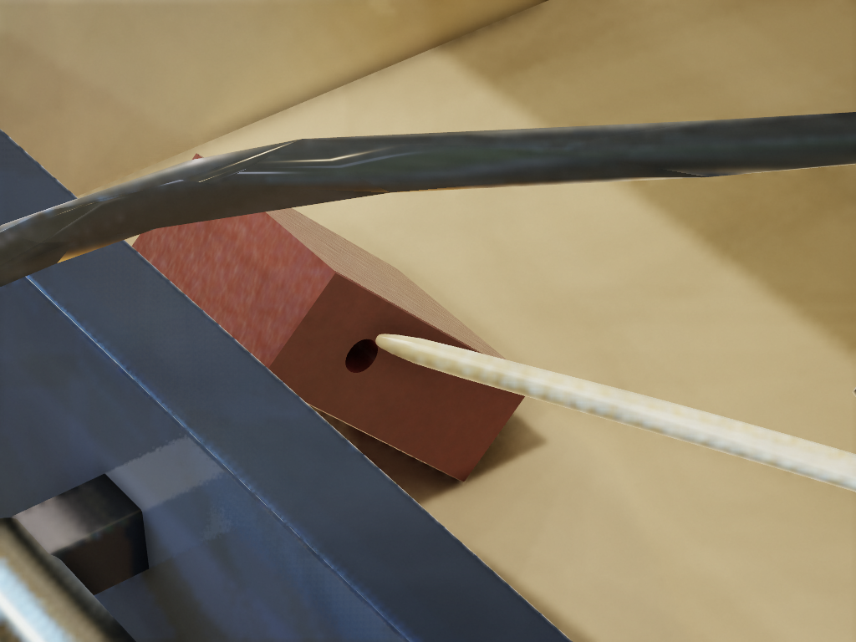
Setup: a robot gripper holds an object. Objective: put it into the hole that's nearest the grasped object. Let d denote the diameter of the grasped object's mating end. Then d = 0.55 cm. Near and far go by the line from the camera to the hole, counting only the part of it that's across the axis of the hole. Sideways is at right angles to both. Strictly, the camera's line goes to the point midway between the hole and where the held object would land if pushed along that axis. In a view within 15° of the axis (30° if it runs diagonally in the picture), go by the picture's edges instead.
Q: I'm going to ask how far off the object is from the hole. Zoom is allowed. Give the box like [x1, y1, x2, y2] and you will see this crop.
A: [290, 260, 480, 450]
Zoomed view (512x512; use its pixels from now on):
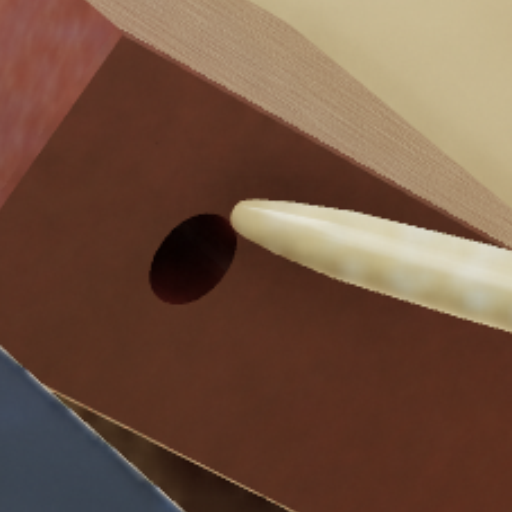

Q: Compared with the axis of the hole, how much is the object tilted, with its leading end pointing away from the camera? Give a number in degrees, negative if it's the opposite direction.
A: +19

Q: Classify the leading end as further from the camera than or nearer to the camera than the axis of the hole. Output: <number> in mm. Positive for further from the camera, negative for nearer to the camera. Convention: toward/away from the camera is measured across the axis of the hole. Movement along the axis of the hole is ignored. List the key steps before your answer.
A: Leading end at (240, 215), hole at (193, 259)
Gap along the axis ≈ 7.1 mm
Pushed straight in, it lands at (187, 170)
Its miss has a component of 62.4 px nearer to the camera
Scale that way ≈ 8.86 px/mm
Offset = 62.4 / 8.86 = 7.0 mm
So: -7.0

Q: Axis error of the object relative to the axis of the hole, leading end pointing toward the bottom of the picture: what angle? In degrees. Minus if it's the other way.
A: +13

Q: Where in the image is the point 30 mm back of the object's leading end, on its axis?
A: (453, 276)

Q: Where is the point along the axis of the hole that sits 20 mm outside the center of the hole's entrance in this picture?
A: (343, 390)

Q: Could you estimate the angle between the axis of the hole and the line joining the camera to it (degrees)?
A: 48°

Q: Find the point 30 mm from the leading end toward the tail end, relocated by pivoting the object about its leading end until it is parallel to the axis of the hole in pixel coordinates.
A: (474, 417)
